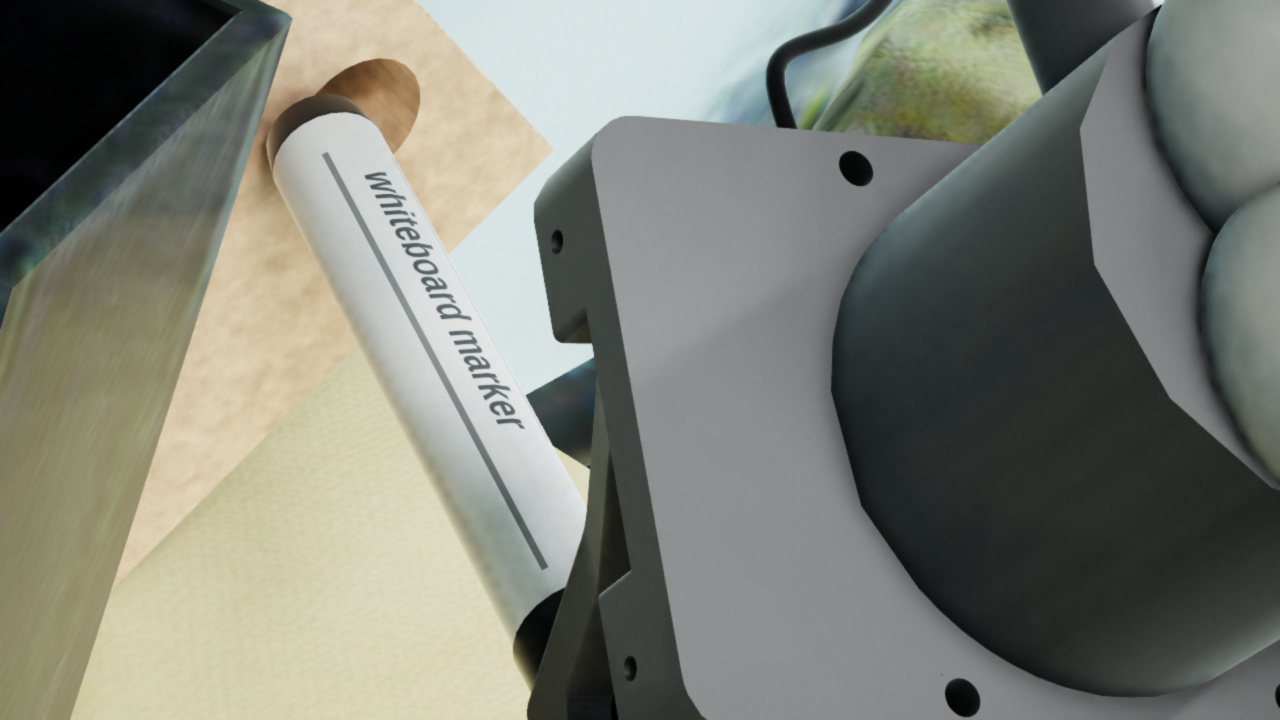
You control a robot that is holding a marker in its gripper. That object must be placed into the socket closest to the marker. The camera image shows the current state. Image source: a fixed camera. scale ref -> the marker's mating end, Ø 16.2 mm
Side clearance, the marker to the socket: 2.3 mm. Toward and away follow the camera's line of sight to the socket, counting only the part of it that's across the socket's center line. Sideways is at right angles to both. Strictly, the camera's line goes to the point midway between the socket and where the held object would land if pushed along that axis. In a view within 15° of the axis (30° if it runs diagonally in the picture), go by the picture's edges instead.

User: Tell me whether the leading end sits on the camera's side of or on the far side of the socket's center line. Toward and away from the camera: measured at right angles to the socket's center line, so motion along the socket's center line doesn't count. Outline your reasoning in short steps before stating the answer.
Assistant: Leading end at x=314, y=132, socket at x=357, y=121
Gap along the axis ≈ 3.0 mm
Pushed straight in, it lands at x=302, y=120
Its miss has a component of 39.2 px towards the camera
Scale that way ≈ 4.76 px/mm
Offset = 39.2 / 4.76 = 8.2 mm
Answer: Camera's side

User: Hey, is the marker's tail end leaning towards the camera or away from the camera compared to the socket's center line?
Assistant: Towards

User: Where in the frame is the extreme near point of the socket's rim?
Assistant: x=323, y=85

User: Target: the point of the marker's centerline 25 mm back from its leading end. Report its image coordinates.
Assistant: x=372, y=241

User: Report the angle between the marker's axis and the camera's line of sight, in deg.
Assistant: 42

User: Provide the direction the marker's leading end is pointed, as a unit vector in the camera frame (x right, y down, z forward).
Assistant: [-0.36, -0.63, 0.69]
